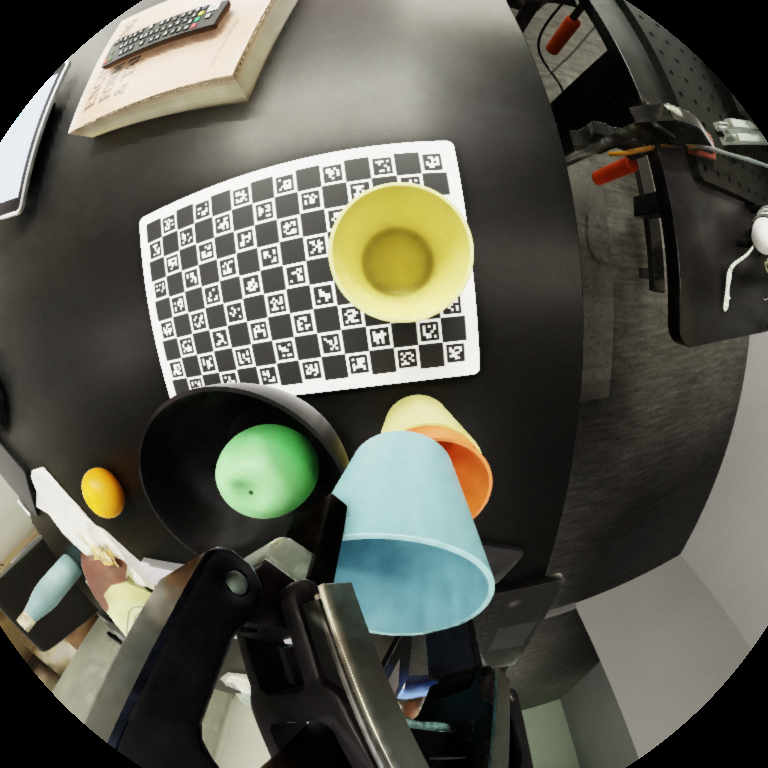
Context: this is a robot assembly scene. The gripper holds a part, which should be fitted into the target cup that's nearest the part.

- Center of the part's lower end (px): (401, 472)
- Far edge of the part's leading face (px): (408, 508)
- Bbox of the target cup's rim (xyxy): [372, 442, 489, 533]
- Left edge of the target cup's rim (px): (372, 500)
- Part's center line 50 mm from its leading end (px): (395, 540)
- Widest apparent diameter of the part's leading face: 101 px
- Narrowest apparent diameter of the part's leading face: 79 px
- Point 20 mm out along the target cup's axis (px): (435, 514)
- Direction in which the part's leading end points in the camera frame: [0.10, -0.37, 0.93]
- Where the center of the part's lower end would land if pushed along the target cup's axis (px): (401, 468)
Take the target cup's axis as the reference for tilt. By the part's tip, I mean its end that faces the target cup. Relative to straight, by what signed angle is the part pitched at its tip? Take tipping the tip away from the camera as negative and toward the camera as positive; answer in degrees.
+3.1°
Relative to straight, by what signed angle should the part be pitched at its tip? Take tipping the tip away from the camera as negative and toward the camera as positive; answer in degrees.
-3.1°
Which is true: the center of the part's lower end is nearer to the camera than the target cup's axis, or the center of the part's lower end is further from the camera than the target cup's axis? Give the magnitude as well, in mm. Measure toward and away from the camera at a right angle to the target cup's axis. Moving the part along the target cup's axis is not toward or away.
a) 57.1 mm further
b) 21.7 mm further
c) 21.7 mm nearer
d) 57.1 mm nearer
c
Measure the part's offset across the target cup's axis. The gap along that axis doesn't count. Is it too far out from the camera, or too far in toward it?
Too far in toward the camera, 21.7 mm.
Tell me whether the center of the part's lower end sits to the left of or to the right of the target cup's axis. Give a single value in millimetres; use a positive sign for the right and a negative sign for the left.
-15.6
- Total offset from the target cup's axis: 26.7 mm
